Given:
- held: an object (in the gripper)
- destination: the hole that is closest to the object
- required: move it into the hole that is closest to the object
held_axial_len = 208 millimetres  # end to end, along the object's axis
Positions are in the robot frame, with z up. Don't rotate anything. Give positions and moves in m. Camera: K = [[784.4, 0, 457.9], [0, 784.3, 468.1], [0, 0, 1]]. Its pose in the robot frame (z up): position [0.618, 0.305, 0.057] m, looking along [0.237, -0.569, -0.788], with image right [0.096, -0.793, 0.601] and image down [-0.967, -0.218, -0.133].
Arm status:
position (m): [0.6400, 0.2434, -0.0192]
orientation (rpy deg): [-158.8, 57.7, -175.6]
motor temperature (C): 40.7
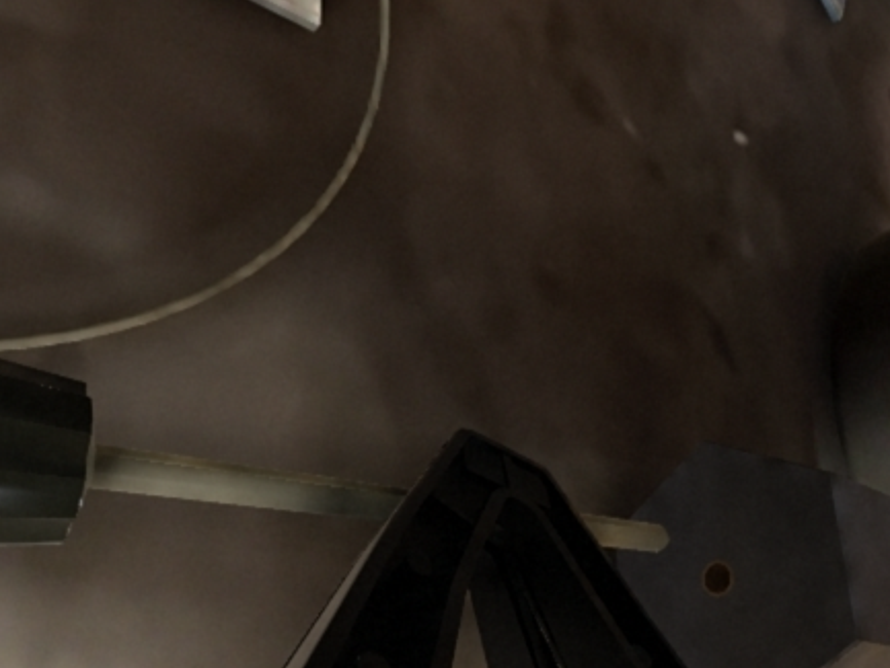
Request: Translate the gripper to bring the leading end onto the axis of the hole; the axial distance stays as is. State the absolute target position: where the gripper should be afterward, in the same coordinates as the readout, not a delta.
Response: [0.6361, 0.2434, -0.0199]
